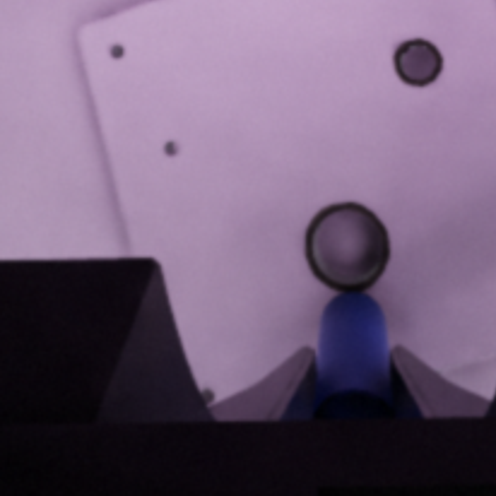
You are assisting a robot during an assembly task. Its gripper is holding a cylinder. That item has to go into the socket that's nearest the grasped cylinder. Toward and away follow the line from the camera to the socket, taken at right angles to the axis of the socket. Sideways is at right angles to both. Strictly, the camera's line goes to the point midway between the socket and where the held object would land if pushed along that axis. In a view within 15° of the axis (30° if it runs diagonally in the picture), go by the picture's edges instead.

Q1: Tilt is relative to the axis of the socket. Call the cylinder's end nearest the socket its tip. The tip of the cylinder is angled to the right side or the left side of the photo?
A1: It is angled to the left side.
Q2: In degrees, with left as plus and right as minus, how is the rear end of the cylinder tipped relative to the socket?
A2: -8°
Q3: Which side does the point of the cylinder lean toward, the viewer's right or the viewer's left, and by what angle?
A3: The viewer's left, 8°
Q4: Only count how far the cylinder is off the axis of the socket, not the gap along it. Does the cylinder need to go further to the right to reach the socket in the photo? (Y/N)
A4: N
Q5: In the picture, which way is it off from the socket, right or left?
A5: right
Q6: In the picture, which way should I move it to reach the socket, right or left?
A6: left
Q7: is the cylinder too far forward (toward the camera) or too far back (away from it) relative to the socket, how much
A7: too far back, 14.2 mm
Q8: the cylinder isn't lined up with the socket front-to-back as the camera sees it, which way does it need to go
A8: forward, toward the camera
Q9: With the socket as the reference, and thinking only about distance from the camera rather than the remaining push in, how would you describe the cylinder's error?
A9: Further from the camera than the target
